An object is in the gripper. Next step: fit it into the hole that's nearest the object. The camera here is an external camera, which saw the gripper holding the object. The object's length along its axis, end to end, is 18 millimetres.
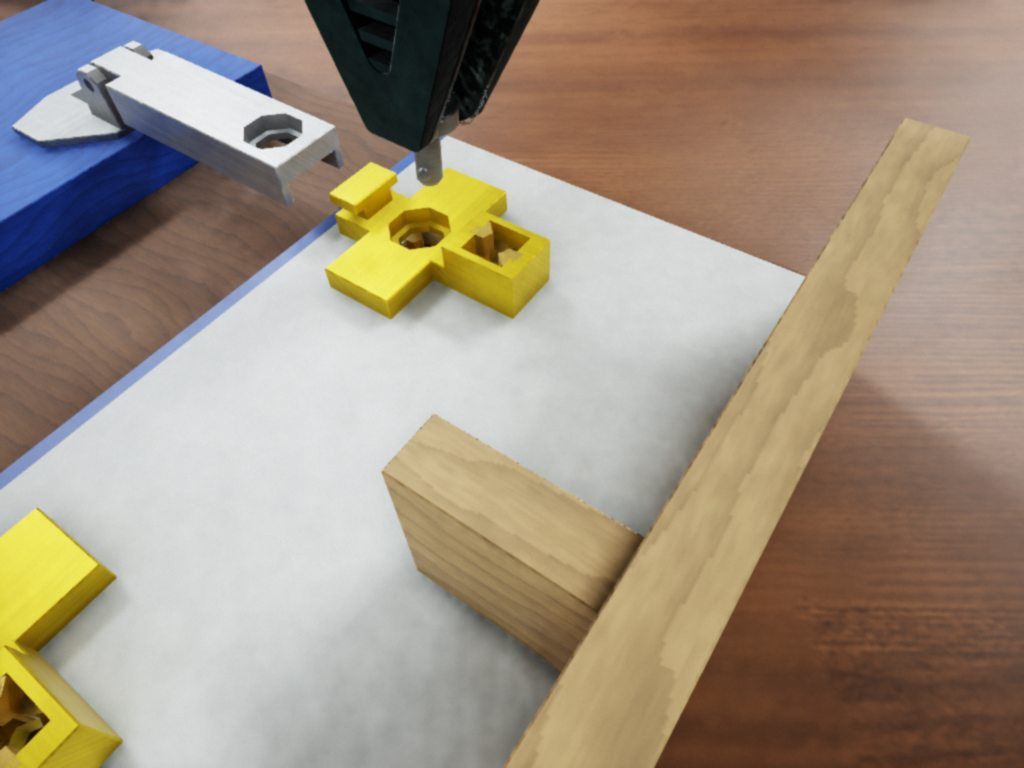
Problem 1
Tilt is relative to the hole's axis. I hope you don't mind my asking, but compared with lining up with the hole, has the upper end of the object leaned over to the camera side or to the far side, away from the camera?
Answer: Far side
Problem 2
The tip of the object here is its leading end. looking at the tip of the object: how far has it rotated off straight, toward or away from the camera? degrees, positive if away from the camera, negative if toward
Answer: -4°
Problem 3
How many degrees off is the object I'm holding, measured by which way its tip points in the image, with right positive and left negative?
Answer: -3°
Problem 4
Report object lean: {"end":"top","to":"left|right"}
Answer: {"end":"top","to":"right"}
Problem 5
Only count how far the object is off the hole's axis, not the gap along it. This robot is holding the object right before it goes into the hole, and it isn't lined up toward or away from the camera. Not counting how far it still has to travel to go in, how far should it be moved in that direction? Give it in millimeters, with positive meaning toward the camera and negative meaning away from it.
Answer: -3.7 mm
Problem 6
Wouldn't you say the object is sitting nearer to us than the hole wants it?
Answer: Yes
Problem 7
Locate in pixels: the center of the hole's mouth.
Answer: (419, 228)
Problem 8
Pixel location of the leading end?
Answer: (430, 182)
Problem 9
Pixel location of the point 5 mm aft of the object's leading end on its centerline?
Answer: (428, 162)
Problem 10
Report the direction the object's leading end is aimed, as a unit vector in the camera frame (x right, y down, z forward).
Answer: [-0.01, 0.67, 0.75]
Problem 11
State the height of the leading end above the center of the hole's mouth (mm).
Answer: 15.7 mm
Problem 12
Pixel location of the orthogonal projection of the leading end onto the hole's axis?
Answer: (410, 175)
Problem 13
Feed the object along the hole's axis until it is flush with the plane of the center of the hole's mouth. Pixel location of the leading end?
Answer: (438, 235)
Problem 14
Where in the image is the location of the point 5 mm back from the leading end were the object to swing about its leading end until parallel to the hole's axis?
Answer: (427, 163)
